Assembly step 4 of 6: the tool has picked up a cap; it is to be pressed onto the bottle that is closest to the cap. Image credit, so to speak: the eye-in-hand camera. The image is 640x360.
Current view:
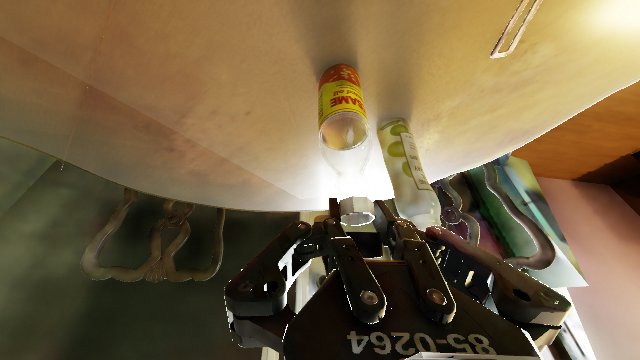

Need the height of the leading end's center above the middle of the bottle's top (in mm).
10.1 mm

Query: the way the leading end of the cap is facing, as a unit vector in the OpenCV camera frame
[0.01, -0.96, 0.26]

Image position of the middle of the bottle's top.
[356, 219]

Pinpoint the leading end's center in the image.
[357, 231]

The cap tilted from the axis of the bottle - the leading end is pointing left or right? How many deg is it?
right, 5°

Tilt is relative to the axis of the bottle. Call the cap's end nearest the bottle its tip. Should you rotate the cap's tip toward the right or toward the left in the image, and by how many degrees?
Toward the left, 5°

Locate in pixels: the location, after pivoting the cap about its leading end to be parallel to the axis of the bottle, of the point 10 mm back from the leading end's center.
[359, 244]

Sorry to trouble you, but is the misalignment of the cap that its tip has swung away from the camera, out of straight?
No
